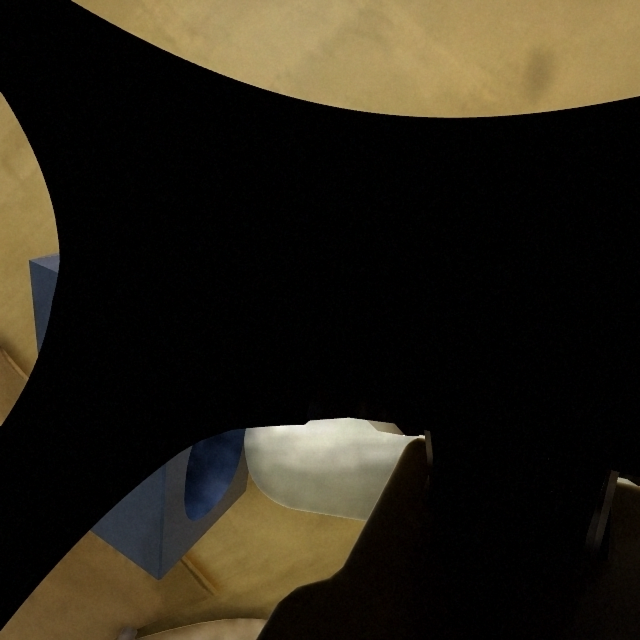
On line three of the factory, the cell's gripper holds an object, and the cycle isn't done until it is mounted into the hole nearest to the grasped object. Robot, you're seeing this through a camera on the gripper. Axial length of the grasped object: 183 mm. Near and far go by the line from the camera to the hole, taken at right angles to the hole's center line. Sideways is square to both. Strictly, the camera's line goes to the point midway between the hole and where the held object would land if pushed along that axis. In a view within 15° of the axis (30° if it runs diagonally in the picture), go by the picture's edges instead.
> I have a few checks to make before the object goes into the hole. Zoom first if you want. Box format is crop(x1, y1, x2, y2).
crop(130, 290, 430, 590)
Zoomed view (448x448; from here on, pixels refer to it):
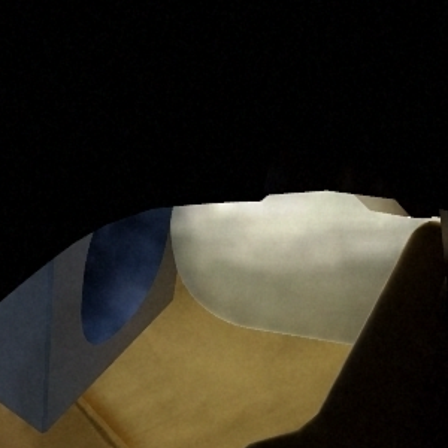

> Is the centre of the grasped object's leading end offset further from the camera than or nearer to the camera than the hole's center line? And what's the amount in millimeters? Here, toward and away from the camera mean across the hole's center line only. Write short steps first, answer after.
Leading end at (175, 230), hole at (130, 251)
Gap along the axis ≈ 4.6 mm
Pushed straight in, it lands at (154, 218)
Its miss has a component of 4.6 px further from the camera
Scale that way ≈ 2.56 px/mm
Offset = 4.6 / 2.56 = 1.8 mm
=> 1.8 mm further

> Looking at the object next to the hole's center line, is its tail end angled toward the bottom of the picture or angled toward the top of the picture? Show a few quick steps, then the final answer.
Leading end at (175, 230)
30 mm back along its center line: (354, 250)
If it were straight, that would be at (339, 316)
The difference has a component of 64.9 px toward the top of the picture
At about 6.85 px/mm, that's 64.9 / 6.85 = 9.5 mm
Its tail end leans asin(9.5 / 30) = 18° that way, so its leading end points toward the bottom of the picture
=> up

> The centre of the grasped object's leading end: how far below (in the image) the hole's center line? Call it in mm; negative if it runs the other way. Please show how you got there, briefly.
Leading end at (175, 230), hole at (130, 251)
Gap along the axis ≈ 4.6 mm
Pushed straight in, it lands at (154, 218)
Its miss has a component of 40.1 px toward the top of the picture
Scale that way ≈ 6.42 px/mm
Offset = 40.1 / 6.42 = 6.2 mm
=> -6.2

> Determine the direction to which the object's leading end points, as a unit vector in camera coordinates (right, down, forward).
[-0.96, -0.03, 0.27]

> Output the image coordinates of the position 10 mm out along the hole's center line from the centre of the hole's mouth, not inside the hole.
(180, 279)

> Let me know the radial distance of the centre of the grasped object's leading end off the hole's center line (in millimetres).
6.5
